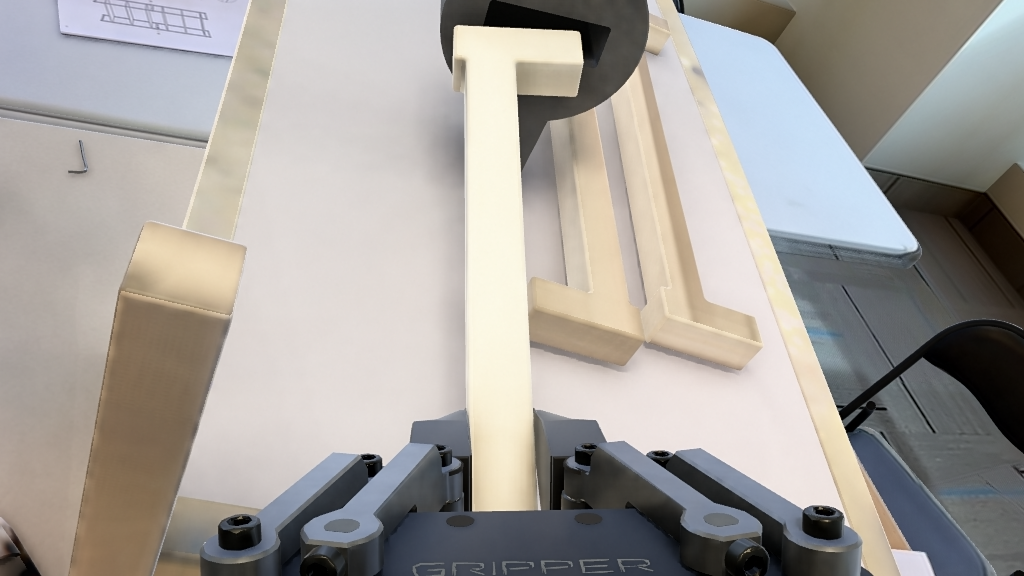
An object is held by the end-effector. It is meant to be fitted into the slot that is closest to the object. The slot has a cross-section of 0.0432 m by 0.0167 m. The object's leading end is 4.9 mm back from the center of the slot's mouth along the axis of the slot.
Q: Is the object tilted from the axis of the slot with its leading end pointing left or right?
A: right
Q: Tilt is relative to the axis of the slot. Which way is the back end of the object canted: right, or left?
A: It's canted left.
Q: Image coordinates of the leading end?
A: [515, 45]
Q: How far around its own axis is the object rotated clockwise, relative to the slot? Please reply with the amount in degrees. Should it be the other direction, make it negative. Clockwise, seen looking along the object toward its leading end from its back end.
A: -11
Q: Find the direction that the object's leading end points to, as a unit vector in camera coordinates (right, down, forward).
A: [-0.03, -0.84, 0.54]
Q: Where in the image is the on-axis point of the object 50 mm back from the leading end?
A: [520, 156]
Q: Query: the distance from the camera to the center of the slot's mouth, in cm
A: 31.6 cm
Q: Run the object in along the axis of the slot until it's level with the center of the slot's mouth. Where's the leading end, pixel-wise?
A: [515, 37]
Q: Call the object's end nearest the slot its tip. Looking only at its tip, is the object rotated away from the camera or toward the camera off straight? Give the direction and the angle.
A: Toward the camera, 11°
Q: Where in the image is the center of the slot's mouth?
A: [545, 35]
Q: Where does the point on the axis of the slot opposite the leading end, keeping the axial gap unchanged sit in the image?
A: [546, 42]
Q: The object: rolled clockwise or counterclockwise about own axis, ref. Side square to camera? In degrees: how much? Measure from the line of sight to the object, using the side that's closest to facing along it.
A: clockwise, 7 degrees
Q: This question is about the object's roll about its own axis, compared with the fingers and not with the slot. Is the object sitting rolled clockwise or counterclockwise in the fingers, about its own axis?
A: clockwise
